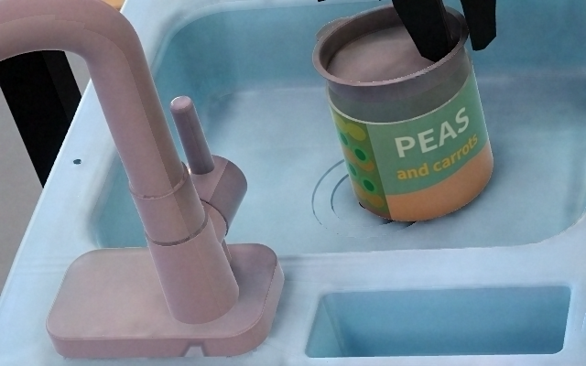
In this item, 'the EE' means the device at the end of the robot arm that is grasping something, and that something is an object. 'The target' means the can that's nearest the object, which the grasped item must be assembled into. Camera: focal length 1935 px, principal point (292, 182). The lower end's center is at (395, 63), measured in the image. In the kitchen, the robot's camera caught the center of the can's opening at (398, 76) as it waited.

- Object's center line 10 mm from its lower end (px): (390, 43)
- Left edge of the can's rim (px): (328, 93)
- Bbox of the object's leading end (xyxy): [326, 26, 465, 102]
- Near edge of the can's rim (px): (409, 119)
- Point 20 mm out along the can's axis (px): (389, 38)
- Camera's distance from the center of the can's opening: 81.8 cm
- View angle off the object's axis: 60°
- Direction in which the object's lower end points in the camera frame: [0.24, 0.81, 0.54]
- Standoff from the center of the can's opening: 0.76 cm
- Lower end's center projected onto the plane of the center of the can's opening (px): (398, 77)

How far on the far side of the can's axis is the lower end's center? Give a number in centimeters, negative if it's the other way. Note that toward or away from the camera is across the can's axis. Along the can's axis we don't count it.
-0.10

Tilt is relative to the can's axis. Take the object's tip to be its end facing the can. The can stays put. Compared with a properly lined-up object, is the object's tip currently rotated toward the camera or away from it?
The tip is rotated 7° toward the camera.
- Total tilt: 7°
